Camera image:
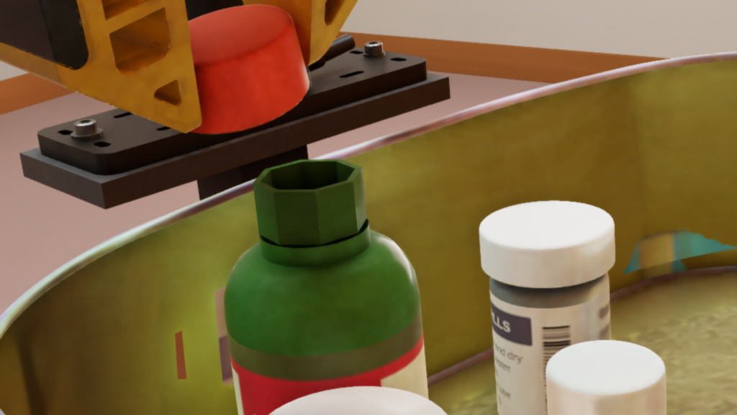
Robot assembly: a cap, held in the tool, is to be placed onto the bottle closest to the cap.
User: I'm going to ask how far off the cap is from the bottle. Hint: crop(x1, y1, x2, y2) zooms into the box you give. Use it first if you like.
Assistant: crop(60, 0, 430, 370)
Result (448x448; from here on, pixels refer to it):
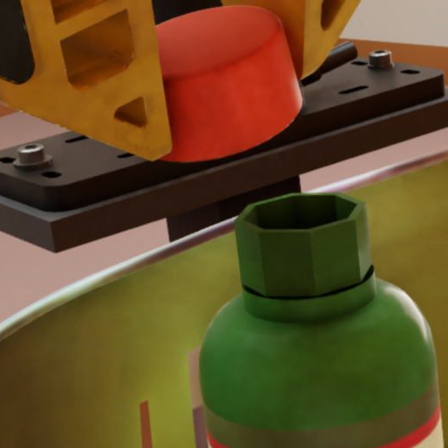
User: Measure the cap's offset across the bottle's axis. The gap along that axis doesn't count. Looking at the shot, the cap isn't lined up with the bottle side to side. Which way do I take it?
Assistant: Right
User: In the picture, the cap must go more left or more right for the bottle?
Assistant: More right
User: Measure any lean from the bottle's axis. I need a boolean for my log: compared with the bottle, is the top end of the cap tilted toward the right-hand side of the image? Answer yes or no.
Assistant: no
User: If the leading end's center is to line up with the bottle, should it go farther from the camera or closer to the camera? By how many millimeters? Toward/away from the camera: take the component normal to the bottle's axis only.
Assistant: 0 mm
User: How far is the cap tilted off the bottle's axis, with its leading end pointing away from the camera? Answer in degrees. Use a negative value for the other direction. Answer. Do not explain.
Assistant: 11
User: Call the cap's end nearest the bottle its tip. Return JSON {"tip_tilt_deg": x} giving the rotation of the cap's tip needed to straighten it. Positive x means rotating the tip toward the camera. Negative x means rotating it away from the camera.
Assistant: {"tip_tilt_deg": 11}
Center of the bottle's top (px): (300, 211)
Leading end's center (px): (221, 121)
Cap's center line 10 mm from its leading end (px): (204, 66)
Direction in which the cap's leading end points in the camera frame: [0.21, 0.84, 0.50]
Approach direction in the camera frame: [0.09, 0.94, 0.33]
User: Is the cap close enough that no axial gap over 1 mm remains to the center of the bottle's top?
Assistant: No
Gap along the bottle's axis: 17 mm
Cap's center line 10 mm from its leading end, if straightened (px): (213, 61)
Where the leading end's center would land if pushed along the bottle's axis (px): (233, 219)
